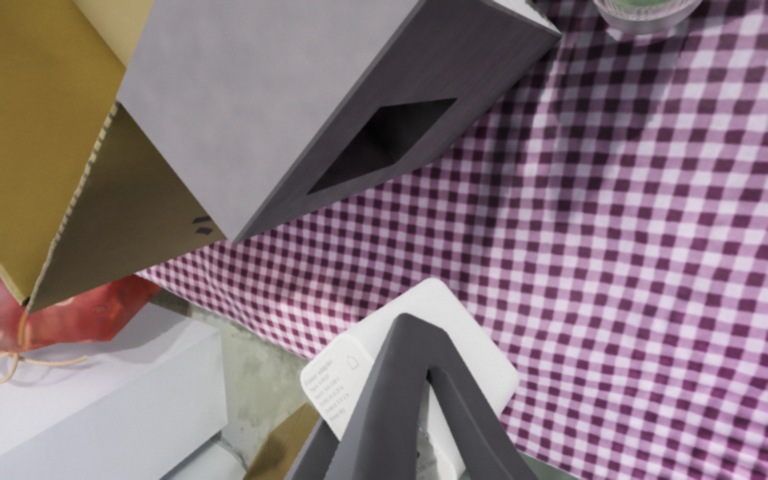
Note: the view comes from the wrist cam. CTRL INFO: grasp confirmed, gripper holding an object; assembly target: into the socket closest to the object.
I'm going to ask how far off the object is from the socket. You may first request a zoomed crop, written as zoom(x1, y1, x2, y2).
zoom(90, 10, 560, 480)
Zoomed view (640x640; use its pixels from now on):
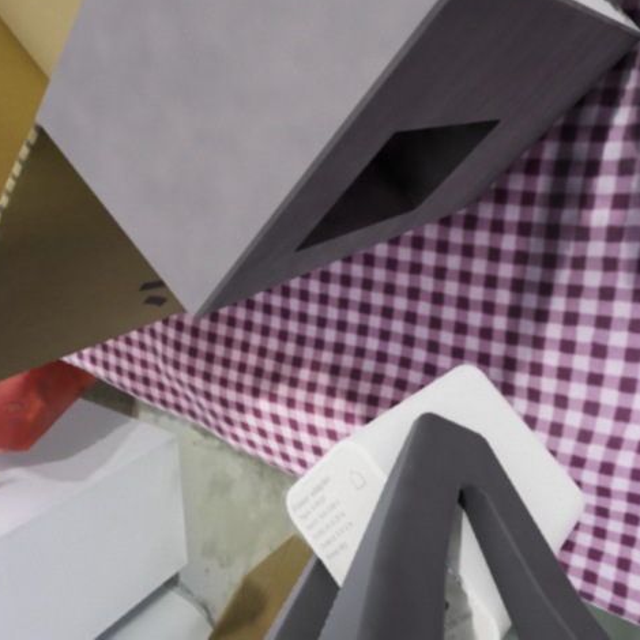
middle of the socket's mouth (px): (408, 179)
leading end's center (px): (382, 421)
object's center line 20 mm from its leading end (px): (445, 502)
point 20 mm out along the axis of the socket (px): (479, 263)
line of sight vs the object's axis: 85 degrees
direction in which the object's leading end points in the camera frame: [-0.62, -0.76, 0.20]
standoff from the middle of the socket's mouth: 31.2 mm
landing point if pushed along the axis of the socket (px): (287, 303)
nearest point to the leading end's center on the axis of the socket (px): (520, 311)
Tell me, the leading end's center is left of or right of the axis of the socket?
left
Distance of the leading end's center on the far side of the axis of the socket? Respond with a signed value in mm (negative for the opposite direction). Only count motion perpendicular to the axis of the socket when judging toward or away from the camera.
16.3
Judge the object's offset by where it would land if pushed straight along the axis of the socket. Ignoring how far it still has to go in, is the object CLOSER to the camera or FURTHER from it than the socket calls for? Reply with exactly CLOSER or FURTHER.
FURTHER
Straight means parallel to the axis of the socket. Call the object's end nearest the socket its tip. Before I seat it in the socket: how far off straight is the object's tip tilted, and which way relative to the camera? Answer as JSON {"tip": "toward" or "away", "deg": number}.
{"tip": "away", "deg": 7}
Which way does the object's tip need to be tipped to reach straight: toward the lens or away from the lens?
Toward the lens, by 7°.
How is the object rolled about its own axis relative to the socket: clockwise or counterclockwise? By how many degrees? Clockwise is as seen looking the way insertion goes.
1 degree counterclockwise
